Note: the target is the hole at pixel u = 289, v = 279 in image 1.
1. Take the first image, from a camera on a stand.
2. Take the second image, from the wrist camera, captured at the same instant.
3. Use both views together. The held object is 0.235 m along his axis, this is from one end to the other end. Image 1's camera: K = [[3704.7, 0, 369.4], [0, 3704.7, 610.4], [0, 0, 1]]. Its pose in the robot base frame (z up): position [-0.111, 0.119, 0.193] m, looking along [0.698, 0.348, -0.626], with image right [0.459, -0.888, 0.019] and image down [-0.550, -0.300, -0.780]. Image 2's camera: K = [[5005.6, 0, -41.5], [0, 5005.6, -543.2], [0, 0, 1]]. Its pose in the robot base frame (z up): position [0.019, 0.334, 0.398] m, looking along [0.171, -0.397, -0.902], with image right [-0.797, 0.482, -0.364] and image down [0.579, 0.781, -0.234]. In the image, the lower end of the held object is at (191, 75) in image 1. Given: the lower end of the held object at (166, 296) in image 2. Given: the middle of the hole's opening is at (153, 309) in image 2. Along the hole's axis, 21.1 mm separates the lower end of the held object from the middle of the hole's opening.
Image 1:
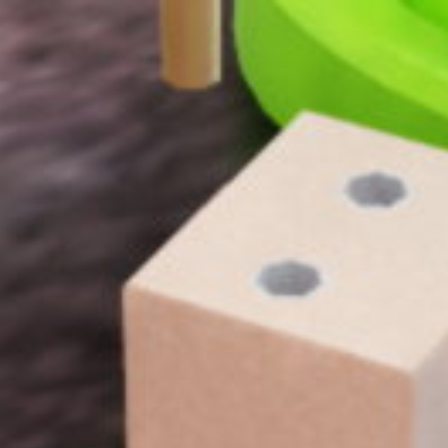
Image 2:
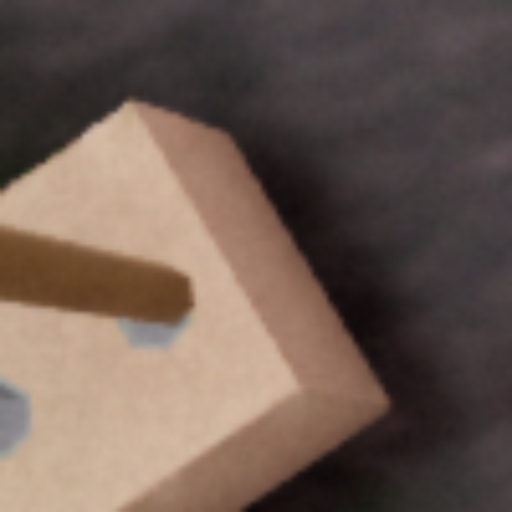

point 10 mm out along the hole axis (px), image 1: (289, 175)
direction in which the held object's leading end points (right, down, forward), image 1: [-0.02, 0.79, 0.61]
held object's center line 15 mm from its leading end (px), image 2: (95, 282)
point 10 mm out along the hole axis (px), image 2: (110, 299)
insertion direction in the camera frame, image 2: [0.36, 0.23, 0.90]
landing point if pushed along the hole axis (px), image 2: (255, 319)
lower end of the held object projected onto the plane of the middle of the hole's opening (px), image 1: (194, 301)

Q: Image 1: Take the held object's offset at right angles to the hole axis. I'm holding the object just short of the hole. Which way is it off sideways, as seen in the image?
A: Left.

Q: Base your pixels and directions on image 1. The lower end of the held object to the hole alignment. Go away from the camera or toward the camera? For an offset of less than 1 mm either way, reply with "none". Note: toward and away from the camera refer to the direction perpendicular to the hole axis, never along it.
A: away

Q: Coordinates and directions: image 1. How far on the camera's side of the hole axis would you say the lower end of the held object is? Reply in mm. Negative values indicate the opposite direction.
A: +3.3

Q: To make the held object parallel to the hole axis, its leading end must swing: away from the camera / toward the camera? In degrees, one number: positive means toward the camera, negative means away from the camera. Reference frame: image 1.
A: -1
